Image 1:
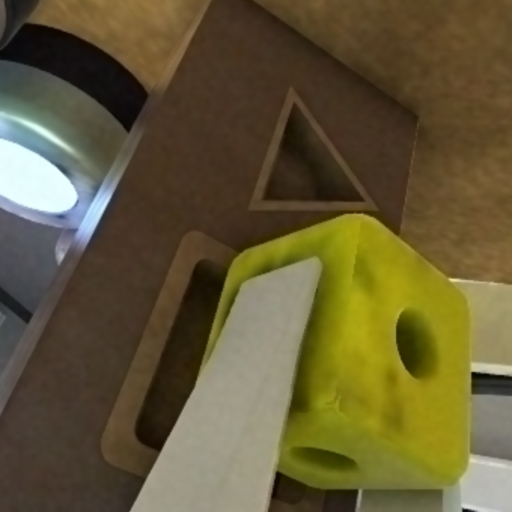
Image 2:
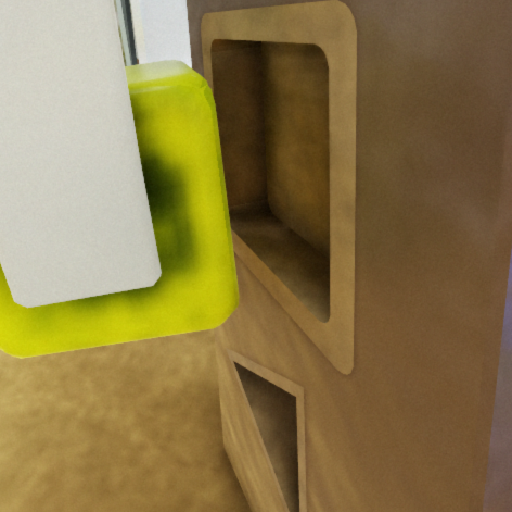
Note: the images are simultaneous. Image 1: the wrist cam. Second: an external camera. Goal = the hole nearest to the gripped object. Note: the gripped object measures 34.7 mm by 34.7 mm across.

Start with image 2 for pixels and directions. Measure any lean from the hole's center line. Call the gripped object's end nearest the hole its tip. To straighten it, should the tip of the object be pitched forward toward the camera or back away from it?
The tip should be pitched back away from the camera.
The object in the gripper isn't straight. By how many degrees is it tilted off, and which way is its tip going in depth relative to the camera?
12°, tip toward the camera
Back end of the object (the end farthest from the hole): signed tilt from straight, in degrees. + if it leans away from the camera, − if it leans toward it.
12°
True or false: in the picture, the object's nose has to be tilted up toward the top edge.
True
